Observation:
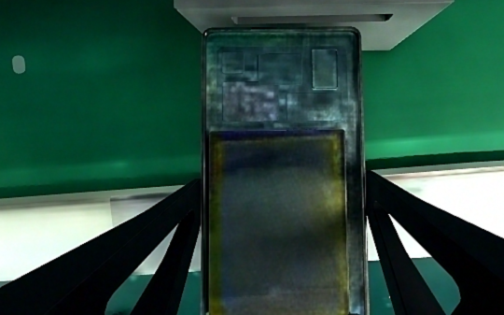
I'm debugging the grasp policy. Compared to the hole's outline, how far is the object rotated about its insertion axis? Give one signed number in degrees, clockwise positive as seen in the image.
3°
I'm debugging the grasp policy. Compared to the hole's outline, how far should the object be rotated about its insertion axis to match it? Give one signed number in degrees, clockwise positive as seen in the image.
-3°
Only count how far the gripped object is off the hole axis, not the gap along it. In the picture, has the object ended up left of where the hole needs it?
Yes
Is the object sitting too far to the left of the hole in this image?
Yes
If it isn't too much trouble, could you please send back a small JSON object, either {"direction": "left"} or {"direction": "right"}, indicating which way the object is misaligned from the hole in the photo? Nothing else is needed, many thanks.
{"direction": "left"}
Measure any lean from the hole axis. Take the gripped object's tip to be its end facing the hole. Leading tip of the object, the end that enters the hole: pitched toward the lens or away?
Away
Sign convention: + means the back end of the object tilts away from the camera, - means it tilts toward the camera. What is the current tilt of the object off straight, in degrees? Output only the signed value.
-5
